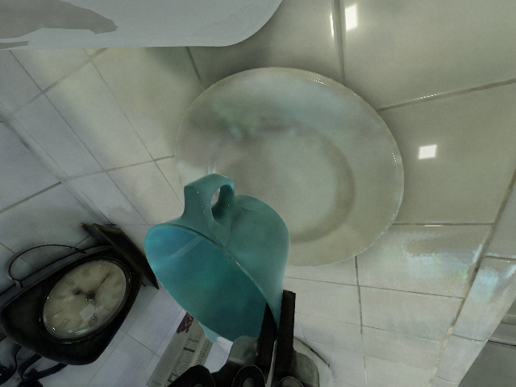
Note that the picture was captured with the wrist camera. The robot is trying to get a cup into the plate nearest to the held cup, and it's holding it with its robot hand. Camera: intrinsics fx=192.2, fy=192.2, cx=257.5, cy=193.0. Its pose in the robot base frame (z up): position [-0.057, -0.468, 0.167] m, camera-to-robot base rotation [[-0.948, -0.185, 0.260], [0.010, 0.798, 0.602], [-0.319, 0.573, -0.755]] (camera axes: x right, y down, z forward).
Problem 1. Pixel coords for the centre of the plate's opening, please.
(271,199)

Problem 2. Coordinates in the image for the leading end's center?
(253,228)

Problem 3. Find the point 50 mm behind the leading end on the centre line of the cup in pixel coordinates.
(217,273)

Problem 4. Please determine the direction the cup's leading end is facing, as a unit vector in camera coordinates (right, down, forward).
[0.45, -0.47, 0.76]

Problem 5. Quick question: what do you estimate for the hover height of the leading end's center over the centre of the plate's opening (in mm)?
35.6 mm

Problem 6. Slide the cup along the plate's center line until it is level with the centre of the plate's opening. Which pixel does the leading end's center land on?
(265,202)

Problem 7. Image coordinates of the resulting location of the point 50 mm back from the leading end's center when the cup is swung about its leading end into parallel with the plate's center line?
(227,281)

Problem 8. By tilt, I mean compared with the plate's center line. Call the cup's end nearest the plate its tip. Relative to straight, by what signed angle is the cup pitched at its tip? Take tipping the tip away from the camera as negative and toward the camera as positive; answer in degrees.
-2°

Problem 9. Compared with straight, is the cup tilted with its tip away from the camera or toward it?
It's tilted with its tip away from the camera.

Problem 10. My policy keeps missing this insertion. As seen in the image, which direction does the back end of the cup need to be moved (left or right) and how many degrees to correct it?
Right, 9 degrees

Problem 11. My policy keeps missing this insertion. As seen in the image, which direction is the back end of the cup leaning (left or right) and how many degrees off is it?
Left, 9 degrees

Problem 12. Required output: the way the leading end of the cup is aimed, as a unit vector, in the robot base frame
[-0.14, 0.09, -0.99]

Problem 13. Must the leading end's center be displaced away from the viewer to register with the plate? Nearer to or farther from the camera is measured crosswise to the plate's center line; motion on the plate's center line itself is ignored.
no

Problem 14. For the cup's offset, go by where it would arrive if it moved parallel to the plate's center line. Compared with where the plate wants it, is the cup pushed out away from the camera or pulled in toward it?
Pushed out

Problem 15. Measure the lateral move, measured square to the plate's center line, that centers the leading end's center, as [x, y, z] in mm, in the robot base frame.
[-6.4, -6.1, 0.0]

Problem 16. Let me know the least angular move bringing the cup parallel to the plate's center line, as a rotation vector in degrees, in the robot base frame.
[-5, -8, 0]

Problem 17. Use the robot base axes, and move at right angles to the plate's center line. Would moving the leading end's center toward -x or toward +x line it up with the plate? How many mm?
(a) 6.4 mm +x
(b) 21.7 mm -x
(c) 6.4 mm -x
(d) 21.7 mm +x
c

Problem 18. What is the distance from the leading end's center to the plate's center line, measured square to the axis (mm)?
8.8 mm
